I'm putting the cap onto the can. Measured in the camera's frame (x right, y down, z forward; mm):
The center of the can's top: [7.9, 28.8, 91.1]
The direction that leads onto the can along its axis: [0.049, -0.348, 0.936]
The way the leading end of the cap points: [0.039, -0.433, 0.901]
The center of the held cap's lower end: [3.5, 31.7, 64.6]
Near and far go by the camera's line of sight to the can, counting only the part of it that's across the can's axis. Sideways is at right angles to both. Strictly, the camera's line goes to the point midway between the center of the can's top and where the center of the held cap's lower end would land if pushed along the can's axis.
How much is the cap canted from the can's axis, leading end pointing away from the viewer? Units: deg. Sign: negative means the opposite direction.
-5.2

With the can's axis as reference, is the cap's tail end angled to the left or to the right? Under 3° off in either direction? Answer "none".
none

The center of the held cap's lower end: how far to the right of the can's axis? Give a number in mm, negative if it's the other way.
-2.8

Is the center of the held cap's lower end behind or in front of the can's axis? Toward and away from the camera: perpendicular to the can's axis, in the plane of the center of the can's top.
In front
